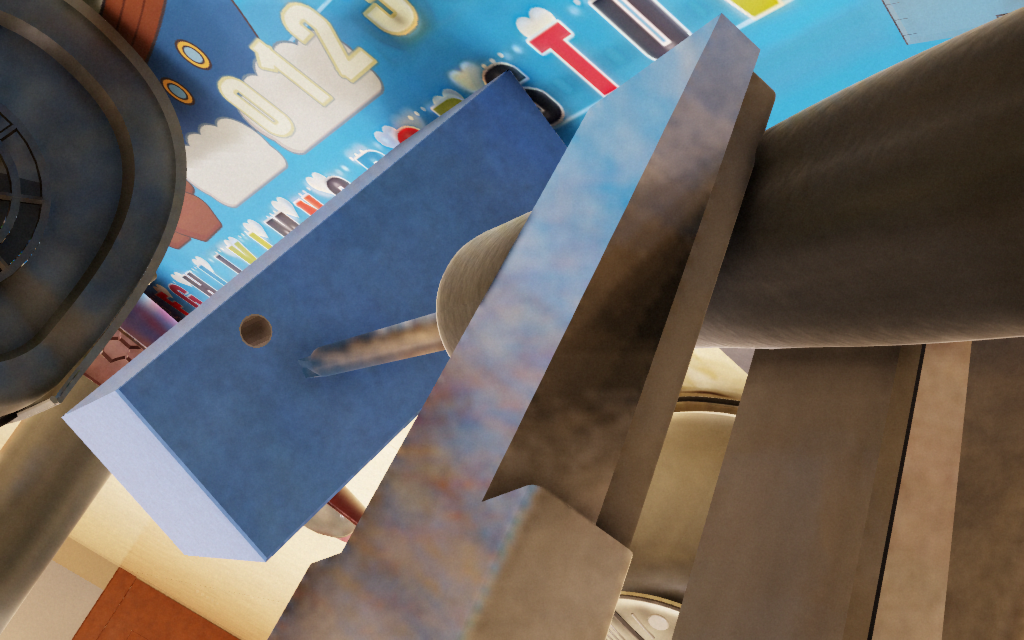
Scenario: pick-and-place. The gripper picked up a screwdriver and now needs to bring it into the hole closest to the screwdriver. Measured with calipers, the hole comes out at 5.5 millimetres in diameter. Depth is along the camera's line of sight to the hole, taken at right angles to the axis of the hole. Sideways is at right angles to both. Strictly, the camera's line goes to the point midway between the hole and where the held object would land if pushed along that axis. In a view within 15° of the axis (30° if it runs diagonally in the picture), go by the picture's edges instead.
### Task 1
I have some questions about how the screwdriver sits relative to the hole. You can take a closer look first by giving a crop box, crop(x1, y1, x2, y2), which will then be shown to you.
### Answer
crop(170, 280, 370, 480)
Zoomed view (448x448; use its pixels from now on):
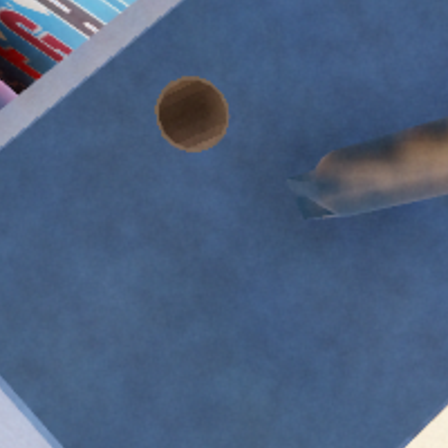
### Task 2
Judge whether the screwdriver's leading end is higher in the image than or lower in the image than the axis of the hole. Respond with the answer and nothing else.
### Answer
lower
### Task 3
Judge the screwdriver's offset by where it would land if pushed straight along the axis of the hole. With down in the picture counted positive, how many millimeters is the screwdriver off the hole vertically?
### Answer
8.6 mm
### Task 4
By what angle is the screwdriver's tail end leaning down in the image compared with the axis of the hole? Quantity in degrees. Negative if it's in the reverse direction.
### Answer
1
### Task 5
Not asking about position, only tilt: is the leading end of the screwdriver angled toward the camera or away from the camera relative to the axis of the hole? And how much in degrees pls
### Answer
away, 2°
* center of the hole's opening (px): [192, 114]
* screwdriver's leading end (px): [299, 193]
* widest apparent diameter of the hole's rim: 71 px
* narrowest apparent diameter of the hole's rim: 66 px
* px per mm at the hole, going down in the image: 12.8
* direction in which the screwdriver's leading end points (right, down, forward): [-0.46, 0.11, 0.88]
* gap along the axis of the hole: 16.3 mm
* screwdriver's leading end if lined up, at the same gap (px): [259, 83]
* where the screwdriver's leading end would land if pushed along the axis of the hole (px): [230, 217]
